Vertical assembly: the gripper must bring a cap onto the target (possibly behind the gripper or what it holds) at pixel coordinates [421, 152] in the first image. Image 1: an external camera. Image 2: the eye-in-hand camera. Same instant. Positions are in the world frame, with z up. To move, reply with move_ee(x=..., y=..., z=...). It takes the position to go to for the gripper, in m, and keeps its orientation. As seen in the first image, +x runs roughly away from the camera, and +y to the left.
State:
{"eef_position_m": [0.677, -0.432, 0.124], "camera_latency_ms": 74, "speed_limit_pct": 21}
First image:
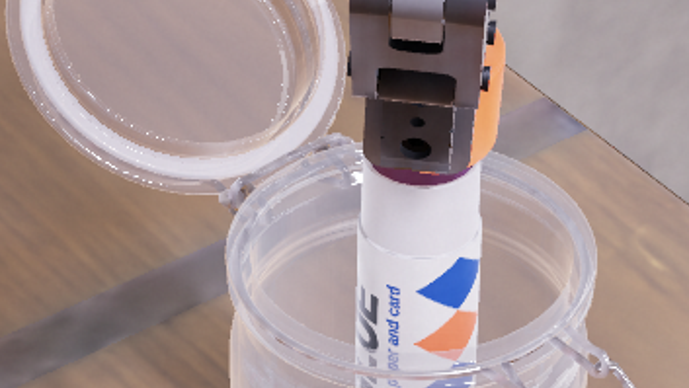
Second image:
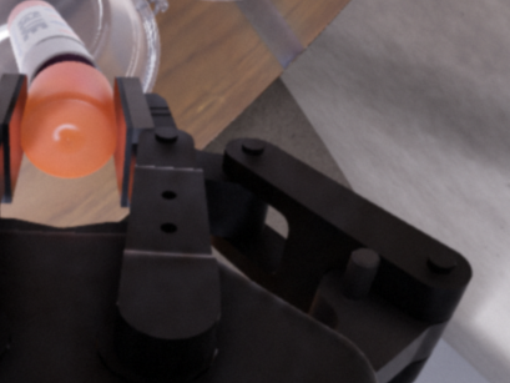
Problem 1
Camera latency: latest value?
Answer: 74 ms

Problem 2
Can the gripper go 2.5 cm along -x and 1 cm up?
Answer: move_ee(x=0.652, y=-0.432, z=0.134)

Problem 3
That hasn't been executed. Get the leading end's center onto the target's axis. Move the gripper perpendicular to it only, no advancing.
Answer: move_ee(x=0.677, y=-0.430, z=0.124)
